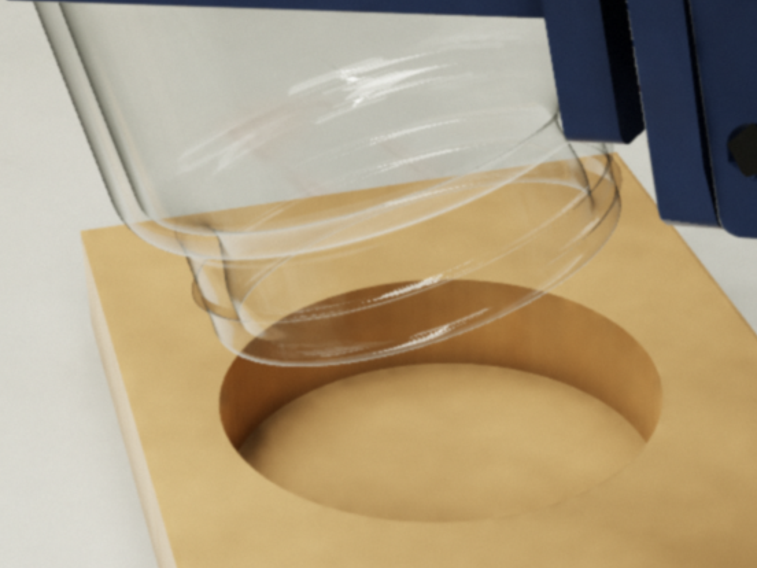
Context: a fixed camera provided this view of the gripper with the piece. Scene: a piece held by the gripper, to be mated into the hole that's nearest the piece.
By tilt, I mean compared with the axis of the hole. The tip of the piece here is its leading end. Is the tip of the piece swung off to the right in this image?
Yes.
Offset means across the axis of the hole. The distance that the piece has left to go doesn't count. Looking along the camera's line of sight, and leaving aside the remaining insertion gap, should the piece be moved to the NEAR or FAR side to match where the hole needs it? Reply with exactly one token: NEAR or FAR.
NEAR
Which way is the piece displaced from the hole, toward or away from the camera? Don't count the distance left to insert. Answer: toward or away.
away
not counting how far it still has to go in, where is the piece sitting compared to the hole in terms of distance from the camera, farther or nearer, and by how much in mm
farther, 1.2 mm
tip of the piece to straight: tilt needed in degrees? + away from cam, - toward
+8.9°
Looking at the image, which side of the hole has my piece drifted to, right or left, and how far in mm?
Left, 2.7 mm
